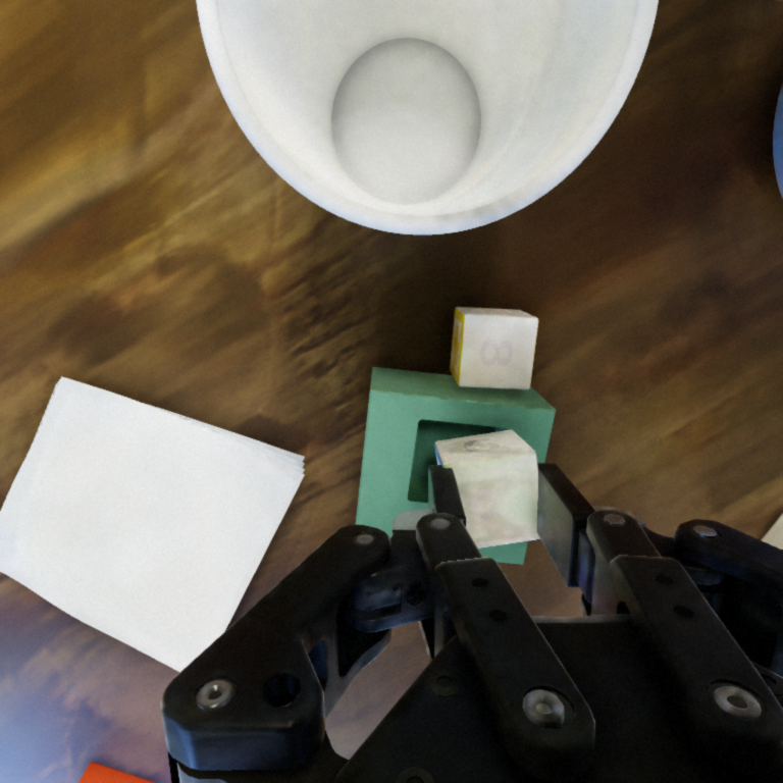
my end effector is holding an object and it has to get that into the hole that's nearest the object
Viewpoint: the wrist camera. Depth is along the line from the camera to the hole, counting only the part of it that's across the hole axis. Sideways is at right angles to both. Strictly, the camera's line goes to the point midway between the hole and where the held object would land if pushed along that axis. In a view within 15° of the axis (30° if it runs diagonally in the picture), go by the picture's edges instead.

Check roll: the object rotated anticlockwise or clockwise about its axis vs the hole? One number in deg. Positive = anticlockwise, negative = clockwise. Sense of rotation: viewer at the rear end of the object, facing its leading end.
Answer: 15.6
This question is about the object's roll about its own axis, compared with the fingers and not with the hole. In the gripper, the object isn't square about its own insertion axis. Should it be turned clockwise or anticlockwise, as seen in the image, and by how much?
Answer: clockwise, 8.1°
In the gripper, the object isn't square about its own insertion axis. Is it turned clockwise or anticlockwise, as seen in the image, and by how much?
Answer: anticlockwise, 8.1°
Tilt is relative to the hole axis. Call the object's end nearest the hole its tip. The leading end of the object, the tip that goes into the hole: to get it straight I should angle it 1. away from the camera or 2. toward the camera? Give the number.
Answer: 2
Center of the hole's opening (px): (456, 465)
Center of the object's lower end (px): (478, 472)
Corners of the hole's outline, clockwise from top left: (418, 418), (508, 428), (493, 509), (406, 500)
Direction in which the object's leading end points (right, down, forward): [0.00, -0.15, 0.99]
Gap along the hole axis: 9.4 mm
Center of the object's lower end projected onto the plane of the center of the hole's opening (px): (474, 462)
